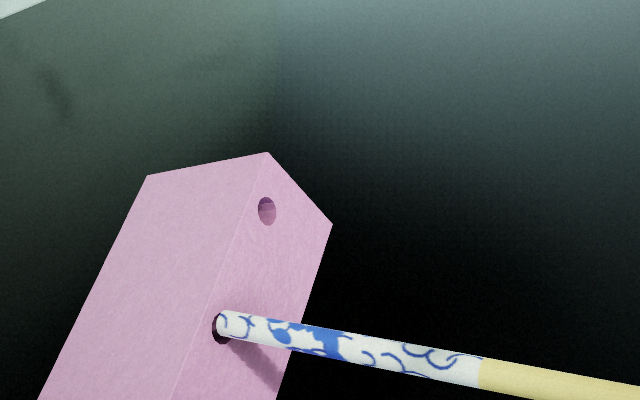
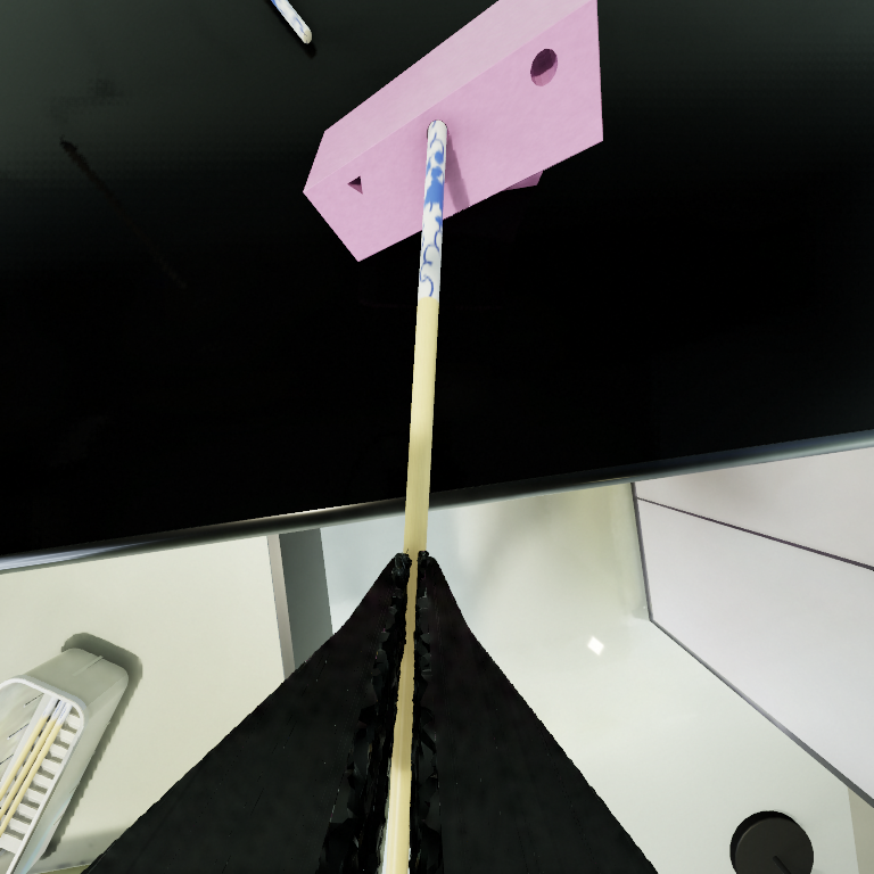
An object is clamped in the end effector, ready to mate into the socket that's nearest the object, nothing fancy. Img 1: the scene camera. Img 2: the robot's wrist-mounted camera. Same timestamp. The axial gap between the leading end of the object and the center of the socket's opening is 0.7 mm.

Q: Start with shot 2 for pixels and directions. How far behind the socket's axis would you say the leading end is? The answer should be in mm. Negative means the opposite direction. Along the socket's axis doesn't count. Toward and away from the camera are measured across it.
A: -2

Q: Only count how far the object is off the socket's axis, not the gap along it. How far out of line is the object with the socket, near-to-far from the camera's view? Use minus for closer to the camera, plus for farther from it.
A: -2 mm

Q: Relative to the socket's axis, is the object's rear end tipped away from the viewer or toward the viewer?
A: away

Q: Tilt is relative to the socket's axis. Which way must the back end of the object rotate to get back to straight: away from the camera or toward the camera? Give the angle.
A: Toward the camera, 13°
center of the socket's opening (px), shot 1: (222, 328)
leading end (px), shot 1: (222, 322)
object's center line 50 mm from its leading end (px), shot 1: (385, 354)
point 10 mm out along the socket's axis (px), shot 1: (250, 327)
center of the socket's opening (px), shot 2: (437, 134)
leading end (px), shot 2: (437, 129)
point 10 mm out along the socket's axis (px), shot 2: (436, 148)
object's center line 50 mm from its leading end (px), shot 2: (431, 239)
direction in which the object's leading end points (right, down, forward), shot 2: [0.04, -0.98, 0.21]
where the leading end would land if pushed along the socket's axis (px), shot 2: (437, 128)
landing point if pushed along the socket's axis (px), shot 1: (220, 322)

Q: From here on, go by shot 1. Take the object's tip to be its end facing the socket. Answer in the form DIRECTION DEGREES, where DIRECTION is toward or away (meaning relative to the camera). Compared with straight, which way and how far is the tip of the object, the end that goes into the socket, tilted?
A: toward 6

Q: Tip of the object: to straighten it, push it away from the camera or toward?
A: Away
